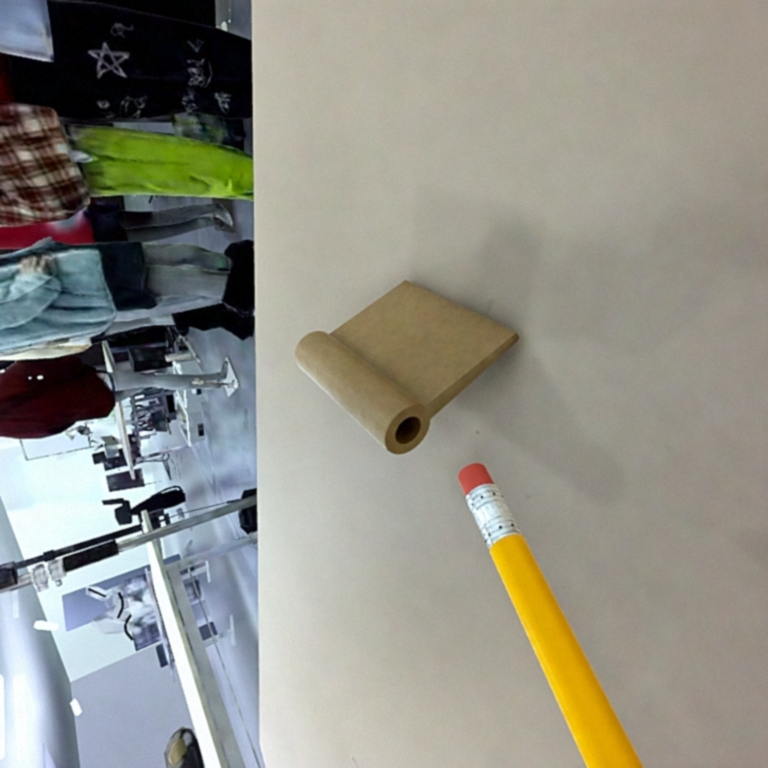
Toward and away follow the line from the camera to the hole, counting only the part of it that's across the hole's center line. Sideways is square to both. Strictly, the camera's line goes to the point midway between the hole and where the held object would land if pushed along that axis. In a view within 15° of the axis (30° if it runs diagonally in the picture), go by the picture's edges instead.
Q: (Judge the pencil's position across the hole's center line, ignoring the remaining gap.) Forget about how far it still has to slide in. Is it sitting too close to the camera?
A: Yes
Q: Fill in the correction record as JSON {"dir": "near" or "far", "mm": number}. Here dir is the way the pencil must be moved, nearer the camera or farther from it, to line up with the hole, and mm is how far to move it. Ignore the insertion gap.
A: {"dir": "far", "mm": 8.7}
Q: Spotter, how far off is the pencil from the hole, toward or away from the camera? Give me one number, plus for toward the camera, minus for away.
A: +8.7 mm
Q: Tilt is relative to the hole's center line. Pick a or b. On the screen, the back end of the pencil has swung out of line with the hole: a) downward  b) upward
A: a
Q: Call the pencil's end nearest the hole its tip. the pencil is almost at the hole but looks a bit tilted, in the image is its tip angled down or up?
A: its tip is angled up.
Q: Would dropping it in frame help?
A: Yes
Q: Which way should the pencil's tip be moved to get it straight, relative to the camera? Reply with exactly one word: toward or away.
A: toward
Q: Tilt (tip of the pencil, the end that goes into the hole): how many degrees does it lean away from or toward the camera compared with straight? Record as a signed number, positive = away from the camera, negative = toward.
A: 4°
